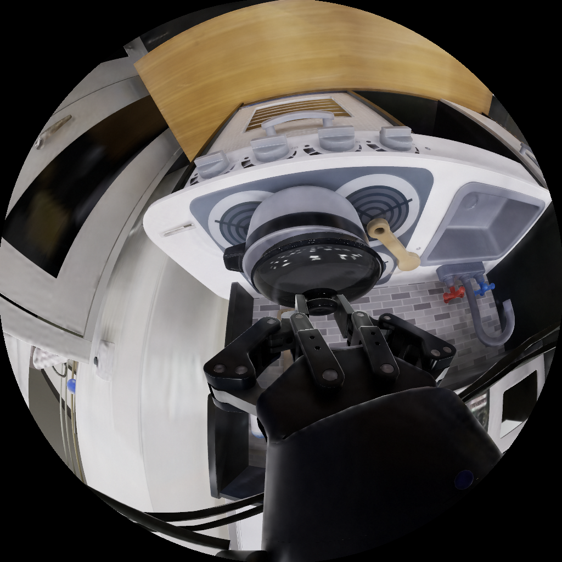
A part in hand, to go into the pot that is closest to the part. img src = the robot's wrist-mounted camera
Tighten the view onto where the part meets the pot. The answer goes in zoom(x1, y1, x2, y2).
zoom(230, 70, 520, 360)
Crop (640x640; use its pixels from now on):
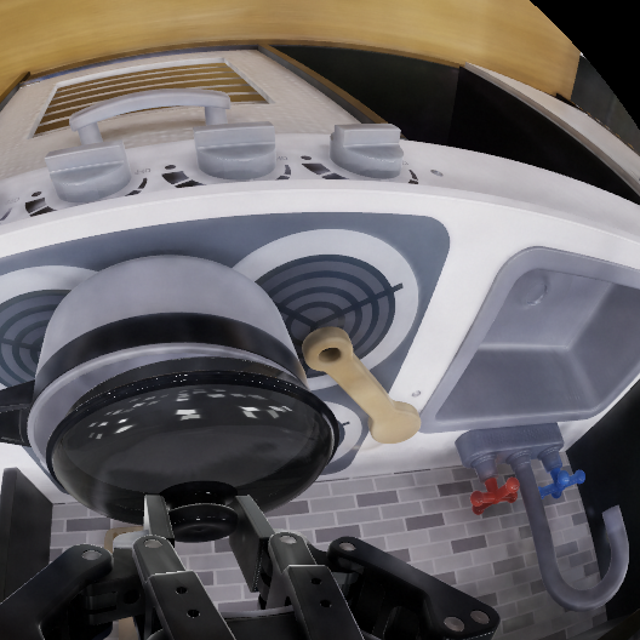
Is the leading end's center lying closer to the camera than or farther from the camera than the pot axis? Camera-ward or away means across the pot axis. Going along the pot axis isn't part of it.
Closer
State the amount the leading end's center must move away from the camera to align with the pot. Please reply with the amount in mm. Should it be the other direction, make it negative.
4.9
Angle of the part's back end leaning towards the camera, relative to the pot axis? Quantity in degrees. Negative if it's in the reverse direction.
0
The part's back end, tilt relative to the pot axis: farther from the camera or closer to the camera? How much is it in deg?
0°
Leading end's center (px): [192, 443]
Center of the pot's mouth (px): [172, 444]
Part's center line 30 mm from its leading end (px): [197, 510]
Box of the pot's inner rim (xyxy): [35, 354, 307, 496]
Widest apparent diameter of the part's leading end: 261 px
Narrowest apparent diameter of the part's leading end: 136 px
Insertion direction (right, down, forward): [0.01, -0.90, 0.44]
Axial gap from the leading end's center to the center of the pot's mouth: 2.6 mm
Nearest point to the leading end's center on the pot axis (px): [172, 450]
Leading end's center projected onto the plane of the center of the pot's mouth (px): [191, 437]
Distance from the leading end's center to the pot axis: 9.9 mm
